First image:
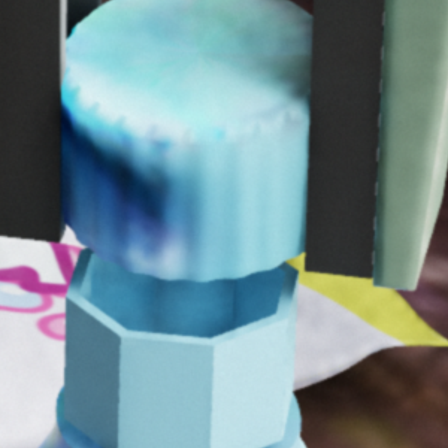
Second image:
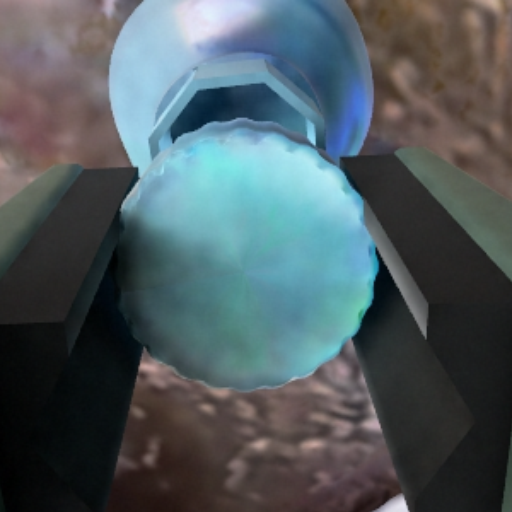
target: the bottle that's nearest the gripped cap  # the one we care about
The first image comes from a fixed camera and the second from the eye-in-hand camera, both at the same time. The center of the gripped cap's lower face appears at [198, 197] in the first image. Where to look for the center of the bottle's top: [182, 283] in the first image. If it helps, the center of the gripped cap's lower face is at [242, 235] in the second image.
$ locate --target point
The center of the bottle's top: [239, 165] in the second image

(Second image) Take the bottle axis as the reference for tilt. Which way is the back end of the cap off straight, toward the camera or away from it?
Toward the camera, by 6.9°.
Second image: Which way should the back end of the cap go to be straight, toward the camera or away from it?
Away from the camera, by 6.9°.
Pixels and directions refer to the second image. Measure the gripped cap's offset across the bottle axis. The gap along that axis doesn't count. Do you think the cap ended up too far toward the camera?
No
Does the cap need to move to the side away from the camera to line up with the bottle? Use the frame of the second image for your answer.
No
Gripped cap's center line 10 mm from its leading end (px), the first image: [197, 124]
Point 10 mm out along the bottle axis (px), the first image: [185, 205]
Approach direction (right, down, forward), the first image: [0.00, 0.86, 0.51]
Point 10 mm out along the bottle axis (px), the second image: [239, 184]
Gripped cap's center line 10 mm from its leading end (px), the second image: [243, 252]
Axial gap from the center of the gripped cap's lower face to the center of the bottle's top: 6.4 mm
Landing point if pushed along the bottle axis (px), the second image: [242, 220]
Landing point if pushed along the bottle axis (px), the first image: [196, 246]
